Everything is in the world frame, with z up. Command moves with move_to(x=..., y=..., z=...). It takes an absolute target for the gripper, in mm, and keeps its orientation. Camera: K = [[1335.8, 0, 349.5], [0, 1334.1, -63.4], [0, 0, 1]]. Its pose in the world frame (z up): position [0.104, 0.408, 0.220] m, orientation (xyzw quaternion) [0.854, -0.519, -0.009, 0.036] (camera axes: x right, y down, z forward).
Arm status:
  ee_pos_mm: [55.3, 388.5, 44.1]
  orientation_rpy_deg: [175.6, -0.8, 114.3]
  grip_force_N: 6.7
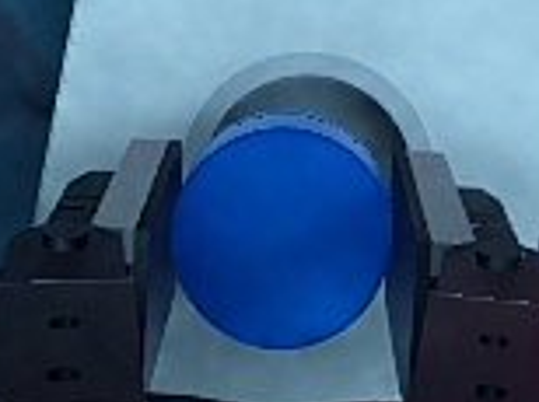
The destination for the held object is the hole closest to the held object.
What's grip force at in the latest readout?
6.7 N
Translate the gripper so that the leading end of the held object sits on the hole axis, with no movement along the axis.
move_to(x=56.8, y=385.8, z=44.1)
